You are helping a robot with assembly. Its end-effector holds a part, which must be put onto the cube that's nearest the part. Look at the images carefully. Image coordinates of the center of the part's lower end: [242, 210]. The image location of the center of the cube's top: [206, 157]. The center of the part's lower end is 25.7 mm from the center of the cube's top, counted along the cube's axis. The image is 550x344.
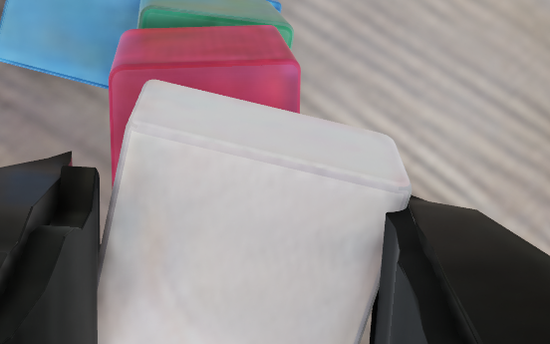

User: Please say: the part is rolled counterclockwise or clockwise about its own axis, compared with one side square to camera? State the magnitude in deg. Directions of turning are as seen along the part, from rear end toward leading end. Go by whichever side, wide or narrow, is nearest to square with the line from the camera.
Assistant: 11° clockwise

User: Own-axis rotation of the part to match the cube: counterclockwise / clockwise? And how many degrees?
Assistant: 13° counterclockwise

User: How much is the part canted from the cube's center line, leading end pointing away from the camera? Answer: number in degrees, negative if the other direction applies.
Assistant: -3

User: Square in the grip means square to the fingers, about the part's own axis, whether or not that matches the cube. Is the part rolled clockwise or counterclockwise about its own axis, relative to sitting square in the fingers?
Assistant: clockwise

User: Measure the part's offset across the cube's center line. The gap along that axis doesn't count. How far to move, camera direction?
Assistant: 1 mm away from the camera.

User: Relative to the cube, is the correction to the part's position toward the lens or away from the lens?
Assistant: Away from the lens
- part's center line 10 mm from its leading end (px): [240, 252]
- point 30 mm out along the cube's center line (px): [220, 242]
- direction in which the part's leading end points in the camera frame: [0.04, -0.31, 0.95]
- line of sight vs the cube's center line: 20°
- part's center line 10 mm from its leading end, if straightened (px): [251, 246]
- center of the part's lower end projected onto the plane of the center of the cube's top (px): [225, 144]
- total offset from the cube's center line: 4 mm
